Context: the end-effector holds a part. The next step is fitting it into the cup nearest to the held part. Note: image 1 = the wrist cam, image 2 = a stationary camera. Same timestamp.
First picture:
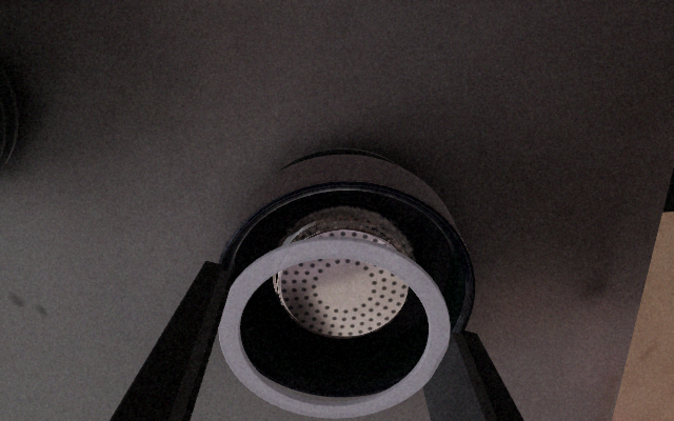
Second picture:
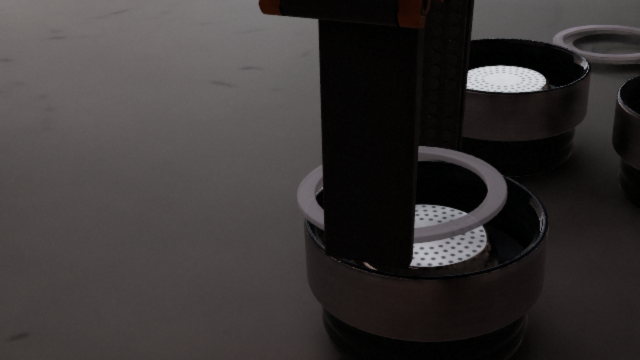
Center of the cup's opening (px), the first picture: [345, 301]
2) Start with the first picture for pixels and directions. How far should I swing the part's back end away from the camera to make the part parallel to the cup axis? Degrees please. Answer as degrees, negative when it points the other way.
-2
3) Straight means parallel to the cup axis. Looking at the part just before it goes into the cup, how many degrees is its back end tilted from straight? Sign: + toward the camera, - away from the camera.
-2°
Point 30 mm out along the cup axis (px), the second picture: [425, 113]
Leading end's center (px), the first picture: [334, 333]
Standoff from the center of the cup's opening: 4.9 mm
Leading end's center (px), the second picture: [400, 193]
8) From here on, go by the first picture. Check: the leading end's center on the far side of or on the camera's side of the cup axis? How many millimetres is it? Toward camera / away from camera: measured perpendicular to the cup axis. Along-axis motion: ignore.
6.2 mm to the far side
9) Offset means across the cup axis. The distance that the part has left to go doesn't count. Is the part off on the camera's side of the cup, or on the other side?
the other side
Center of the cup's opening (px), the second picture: [424, 212]
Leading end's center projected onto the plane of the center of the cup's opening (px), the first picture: [334, 321]
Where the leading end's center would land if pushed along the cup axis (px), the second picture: [400, 208]
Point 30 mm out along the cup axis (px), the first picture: [350, 388]
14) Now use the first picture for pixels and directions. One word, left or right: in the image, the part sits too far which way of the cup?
left
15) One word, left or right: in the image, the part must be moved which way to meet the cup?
right
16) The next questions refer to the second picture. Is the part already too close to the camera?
No
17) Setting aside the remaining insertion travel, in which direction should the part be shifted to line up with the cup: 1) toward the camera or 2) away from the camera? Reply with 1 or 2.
1
